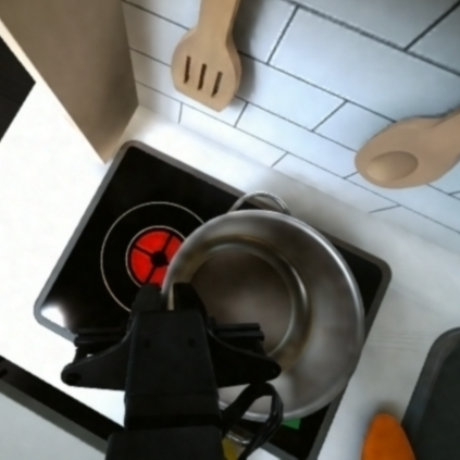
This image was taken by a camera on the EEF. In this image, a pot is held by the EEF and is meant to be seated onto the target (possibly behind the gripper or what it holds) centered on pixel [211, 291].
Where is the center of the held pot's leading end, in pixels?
[238, 303]

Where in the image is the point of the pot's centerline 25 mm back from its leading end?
[248, 304]

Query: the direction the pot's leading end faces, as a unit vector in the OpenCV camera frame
[0.00, 0.24, 0.97]

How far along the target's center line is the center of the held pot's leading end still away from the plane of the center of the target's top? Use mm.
Unclear from nearly end-on: probably 11 to 38 mm. A side view would settle it.

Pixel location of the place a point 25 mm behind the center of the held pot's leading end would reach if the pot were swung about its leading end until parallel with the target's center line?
[247, 309]

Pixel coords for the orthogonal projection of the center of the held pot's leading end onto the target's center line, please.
[217, 295]

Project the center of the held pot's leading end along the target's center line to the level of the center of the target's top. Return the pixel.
[229, 297]

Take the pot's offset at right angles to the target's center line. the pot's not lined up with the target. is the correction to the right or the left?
to the left

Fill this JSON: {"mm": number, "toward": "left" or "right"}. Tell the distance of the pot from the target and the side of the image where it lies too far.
{"mm": 16.1, "toward": "right"}

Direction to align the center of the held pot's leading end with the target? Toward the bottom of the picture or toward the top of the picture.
up

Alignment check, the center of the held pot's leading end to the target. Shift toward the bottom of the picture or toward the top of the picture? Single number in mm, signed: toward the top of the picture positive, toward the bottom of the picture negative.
5.8

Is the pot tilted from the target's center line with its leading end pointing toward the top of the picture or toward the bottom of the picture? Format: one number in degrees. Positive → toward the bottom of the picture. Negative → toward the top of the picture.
7

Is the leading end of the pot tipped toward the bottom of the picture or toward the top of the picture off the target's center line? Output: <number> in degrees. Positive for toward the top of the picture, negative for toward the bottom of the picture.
-7

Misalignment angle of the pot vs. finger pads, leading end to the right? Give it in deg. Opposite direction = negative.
-1
